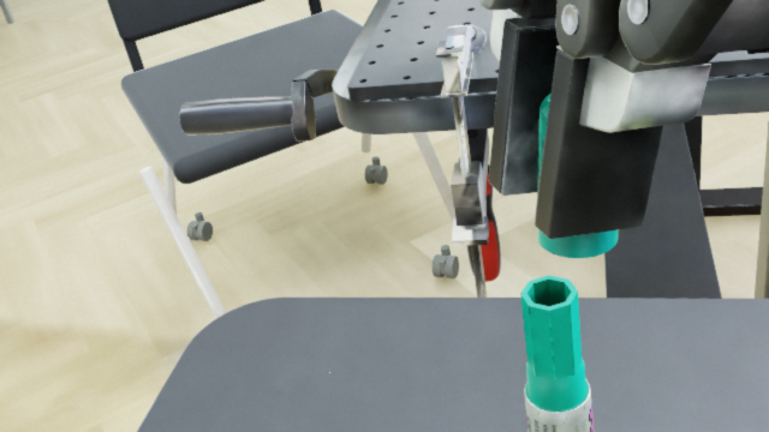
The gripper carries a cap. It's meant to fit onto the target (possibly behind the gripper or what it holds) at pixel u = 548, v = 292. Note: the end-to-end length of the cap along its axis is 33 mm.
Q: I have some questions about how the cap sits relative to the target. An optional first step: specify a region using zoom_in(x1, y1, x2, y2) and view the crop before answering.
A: zoom_in(470, 170, 660, 360)
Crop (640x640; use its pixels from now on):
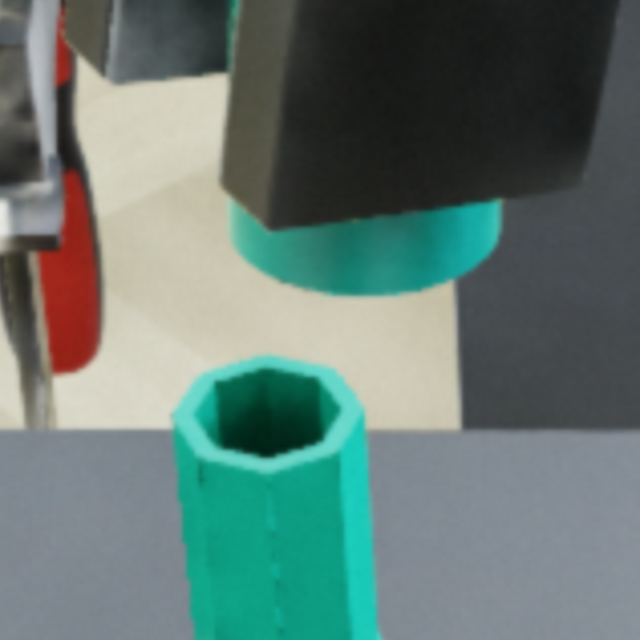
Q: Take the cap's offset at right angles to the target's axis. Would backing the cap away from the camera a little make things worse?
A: No
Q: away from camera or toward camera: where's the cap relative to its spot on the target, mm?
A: toward camera, 3 mm
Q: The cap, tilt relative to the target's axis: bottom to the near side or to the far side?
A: near side
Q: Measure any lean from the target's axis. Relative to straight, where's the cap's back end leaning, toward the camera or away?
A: It's leaning away from the camera.
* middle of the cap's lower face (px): [359, 226]
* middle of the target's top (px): [266, 412]
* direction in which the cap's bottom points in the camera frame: [0.11, 0.86, 0.49]
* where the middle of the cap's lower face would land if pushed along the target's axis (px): [372, 433]
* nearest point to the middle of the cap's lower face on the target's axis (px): [250, 207]
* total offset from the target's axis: 7 mm
